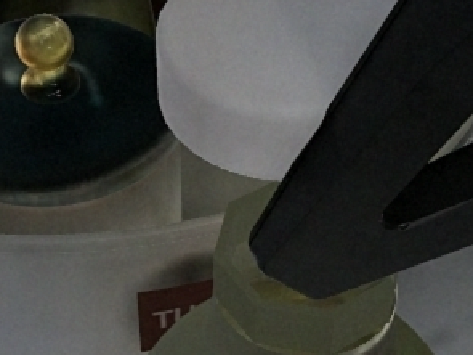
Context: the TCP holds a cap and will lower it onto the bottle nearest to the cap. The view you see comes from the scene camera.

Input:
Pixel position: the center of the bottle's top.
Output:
(308, 243)

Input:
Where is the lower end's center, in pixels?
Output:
(283, 98)

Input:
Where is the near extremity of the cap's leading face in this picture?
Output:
(275, 187)

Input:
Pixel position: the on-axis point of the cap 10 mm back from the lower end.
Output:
(288, 34)

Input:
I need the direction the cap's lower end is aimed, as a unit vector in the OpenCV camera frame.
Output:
[-0.01, 0.67, 0.74]

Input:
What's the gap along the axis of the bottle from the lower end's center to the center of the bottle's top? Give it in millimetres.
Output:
19.3 mm

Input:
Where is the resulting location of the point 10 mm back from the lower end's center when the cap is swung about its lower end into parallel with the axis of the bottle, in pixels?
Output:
(287, 33)

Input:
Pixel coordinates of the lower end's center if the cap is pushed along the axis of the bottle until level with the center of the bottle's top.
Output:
(277, 205)

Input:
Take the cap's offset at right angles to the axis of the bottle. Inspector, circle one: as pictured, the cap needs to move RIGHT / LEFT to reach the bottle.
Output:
Right

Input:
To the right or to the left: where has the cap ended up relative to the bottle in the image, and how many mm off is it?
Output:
To the left, 4.6 mm

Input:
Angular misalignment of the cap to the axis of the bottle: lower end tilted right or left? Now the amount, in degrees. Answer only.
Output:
0°

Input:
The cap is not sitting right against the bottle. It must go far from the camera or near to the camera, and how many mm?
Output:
Near to the camera, by 6.6 mm.

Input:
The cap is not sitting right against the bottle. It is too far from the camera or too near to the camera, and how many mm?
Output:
Too far from the camera, by 6.6 mm.

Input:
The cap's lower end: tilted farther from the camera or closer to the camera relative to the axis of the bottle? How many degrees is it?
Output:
0°

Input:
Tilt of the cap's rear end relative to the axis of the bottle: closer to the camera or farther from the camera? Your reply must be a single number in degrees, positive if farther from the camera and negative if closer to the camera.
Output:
0

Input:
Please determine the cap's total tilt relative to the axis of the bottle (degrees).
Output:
0°
